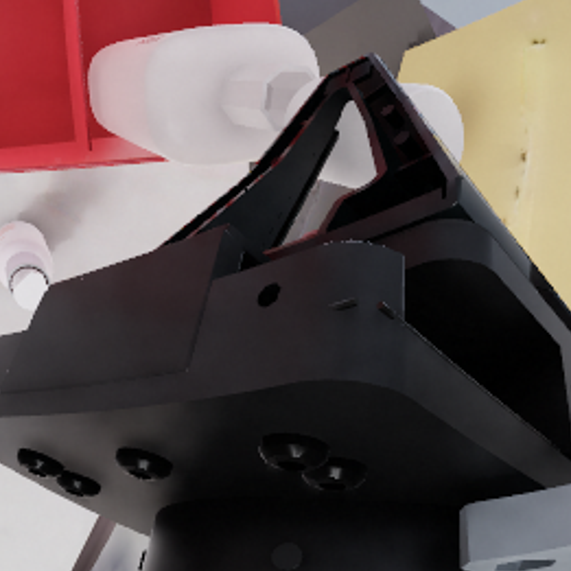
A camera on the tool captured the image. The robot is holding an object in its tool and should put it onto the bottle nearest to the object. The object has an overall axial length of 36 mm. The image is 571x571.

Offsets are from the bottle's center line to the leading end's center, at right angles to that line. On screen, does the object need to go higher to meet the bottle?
Yes
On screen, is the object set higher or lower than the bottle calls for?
lower
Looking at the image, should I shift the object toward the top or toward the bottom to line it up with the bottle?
Shift it toward the top of the image.
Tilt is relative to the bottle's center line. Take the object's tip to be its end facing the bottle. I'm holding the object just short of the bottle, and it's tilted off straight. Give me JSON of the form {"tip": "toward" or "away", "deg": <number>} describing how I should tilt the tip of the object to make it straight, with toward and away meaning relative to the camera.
{"tip": "away", "deg": 6}
